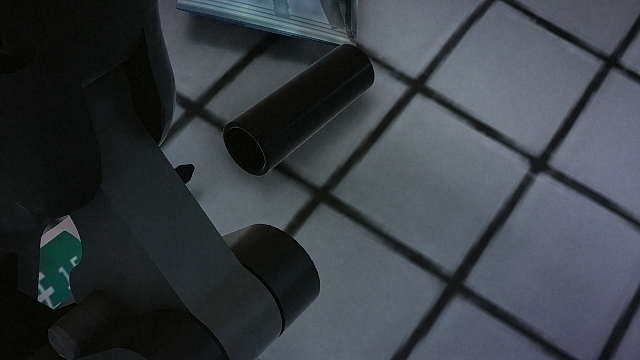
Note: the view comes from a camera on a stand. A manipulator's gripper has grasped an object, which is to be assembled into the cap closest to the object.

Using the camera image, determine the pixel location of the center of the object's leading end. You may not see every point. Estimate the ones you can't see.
(192, 166)
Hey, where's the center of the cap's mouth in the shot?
(244, 150)
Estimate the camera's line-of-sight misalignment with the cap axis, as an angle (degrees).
59°
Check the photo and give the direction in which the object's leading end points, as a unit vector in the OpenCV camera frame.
[0.56, -0.50, 0.66]
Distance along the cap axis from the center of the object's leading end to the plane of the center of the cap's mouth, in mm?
13 mm
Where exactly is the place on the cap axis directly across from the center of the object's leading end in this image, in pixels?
(206, 179)
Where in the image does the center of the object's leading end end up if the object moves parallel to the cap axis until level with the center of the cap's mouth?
(231, 137)
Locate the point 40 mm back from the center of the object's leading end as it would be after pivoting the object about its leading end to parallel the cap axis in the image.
(58, 266)
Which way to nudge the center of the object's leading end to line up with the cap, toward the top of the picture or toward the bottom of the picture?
down
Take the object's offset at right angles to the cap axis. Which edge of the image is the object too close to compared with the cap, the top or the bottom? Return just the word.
top
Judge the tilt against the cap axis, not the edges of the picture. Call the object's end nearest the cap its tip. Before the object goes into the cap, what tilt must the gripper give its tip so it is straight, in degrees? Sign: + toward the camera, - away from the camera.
+8°
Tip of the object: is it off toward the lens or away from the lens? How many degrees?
Away from the lens, 8°
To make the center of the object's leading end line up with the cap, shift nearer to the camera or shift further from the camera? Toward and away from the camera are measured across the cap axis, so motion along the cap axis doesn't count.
nearer
